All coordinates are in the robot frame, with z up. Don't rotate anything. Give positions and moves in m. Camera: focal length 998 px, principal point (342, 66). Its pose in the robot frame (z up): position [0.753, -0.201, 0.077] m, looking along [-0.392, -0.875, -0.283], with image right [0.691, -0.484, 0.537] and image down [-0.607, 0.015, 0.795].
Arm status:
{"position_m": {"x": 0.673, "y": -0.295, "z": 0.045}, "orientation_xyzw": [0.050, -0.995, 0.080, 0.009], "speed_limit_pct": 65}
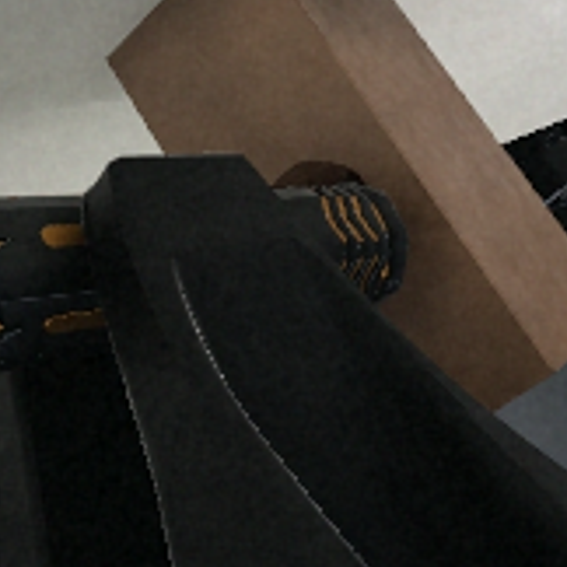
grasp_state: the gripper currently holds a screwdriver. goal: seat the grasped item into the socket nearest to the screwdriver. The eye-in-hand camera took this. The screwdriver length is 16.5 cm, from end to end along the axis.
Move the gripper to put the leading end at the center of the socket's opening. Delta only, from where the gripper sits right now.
{"x": -0.008, "y": -0.005, "z": -0.006}

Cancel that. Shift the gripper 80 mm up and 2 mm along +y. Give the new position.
{"x": 0.673, "y": -0.293, "z": 0.125}

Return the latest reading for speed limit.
65%
